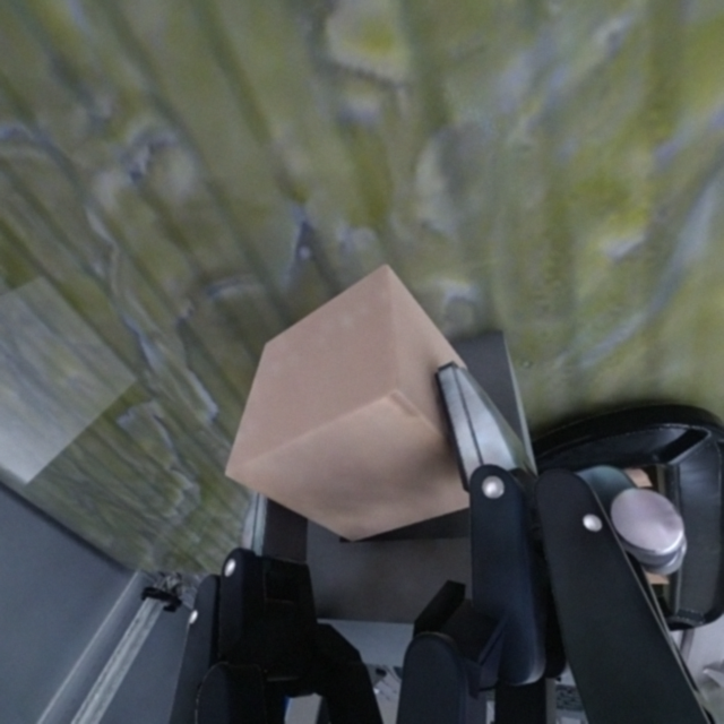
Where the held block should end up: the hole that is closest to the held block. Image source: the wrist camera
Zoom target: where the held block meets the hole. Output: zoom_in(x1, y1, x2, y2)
zoom_in(240, 200, 680, 640)
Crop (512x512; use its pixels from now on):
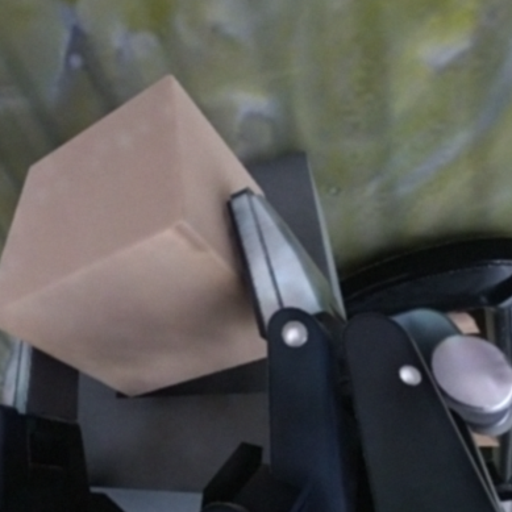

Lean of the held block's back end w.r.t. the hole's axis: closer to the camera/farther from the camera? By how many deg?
4 degrees closer

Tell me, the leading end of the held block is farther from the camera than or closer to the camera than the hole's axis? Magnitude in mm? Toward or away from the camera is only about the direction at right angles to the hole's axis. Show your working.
Leading end at [201, 289], hole at [207, 313]
Gap along the axis ≈ 14.9 mm
Pushed straight in, it lands at [215, 315]
Its miss has a component of 5.2 px closer to the camera
Scale that way ≈ 2.14 px/mm
Offset = 5.2 / 2.14 = 2.4 mm
Answer: 2.4 mm closer

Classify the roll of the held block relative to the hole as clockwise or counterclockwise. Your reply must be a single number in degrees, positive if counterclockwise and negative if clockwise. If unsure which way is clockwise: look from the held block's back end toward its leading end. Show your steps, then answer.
Across its leading end, its midline runs from [132, 316] to [282, 256]
Matched to the hole, that would run from [133, 308] to [284, 265]
So it's rolled about 6° counterclockwise
Answer: 6

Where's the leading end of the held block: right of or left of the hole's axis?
Right
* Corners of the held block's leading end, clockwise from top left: [134, 253], [264, 192], [309, 346], [130, 398]
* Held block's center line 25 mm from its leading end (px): [159, 252]
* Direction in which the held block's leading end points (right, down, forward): [0.60, 0.59, 0.54]
